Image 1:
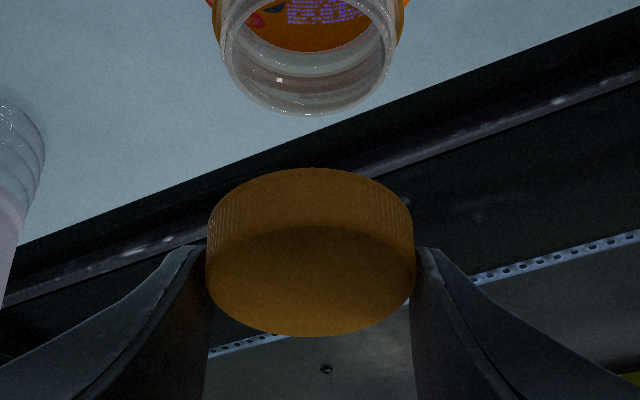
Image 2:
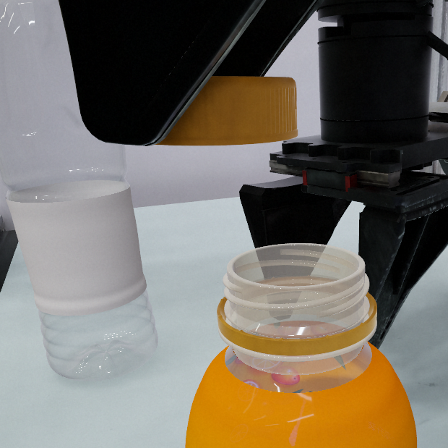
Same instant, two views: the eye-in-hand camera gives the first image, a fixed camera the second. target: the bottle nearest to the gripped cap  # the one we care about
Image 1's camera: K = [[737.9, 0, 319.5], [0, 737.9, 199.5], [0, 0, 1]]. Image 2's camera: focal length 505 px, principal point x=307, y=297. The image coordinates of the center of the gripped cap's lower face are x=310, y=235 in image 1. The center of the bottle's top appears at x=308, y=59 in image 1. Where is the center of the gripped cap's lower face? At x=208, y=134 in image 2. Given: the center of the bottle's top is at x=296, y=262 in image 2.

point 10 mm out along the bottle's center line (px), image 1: x=308, y=95
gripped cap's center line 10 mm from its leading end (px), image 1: x=311, y=279
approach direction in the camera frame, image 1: [-0.01, -0.79, 0.61]
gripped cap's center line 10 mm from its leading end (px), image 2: x=205, y=86
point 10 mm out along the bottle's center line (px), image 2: x=294, y=221
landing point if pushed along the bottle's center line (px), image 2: x=220, y=261
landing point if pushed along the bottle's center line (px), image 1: x=310, y=124

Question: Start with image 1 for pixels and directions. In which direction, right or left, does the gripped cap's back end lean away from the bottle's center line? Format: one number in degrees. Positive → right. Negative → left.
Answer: 1

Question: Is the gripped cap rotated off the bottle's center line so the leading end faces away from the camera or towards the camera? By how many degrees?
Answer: away, 2 deg

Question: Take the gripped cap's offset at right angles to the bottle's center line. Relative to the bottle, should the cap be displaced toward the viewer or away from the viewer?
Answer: Toward the viewer

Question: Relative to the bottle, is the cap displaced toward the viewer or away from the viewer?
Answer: Away from the viewer
